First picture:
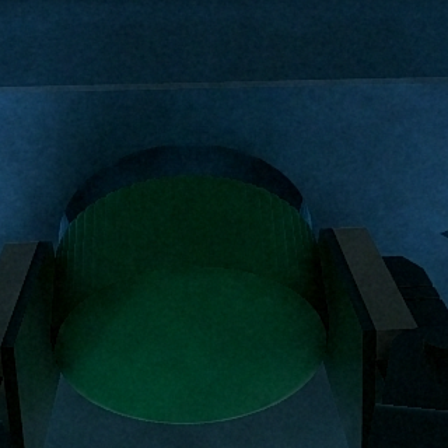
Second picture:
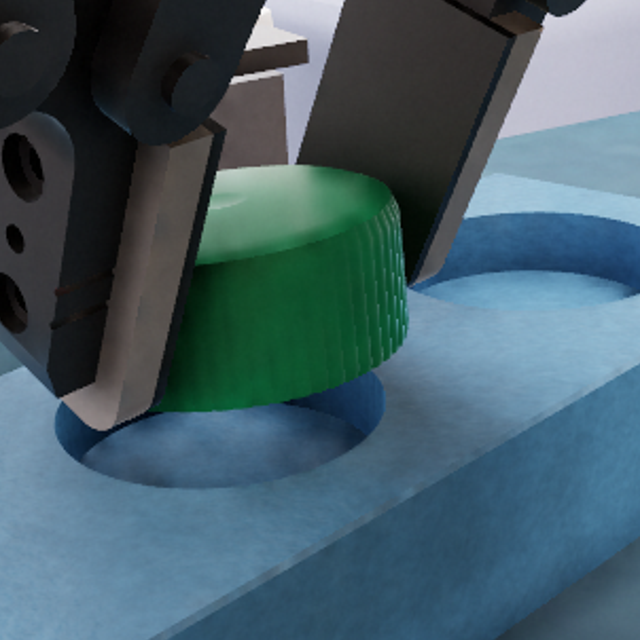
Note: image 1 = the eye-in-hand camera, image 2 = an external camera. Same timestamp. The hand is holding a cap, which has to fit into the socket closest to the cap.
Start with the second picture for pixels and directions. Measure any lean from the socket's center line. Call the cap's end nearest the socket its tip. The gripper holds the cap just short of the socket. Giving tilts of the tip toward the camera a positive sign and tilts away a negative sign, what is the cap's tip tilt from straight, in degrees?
+3°
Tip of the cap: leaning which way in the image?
Right
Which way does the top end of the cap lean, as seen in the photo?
Left
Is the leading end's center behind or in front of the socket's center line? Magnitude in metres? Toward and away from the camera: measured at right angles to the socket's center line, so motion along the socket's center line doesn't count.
0.0032 m in front
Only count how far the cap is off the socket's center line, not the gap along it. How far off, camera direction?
3.2 mm too close to the camera.
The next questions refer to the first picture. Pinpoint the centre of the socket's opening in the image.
(185, 240)
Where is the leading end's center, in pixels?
(187, 266)
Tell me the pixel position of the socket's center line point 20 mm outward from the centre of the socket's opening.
(191, 332)
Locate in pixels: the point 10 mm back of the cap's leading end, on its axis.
(189, 317)
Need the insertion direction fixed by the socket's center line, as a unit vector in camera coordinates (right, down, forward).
[-0.04, -0.65, 0.76]
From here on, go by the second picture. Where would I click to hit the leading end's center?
(234, 341)
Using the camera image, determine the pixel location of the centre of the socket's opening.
(217, 403)
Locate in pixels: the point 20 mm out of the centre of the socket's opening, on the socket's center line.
(203, 258)
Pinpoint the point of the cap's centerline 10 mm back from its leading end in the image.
(224, 264)
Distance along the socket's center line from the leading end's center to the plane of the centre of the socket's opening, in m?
0.0100 m
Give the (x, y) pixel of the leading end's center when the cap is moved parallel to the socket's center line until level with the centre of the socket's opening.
(240, 412)
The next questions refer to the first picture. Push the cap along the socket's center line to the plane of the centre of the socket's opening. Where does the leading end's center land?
(184, 222)
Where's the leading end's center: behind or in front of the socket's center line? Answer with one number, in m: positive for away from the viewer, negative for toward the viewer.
-0.0043
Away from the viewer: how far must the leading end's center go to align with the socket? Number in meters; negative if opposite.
+0.0043
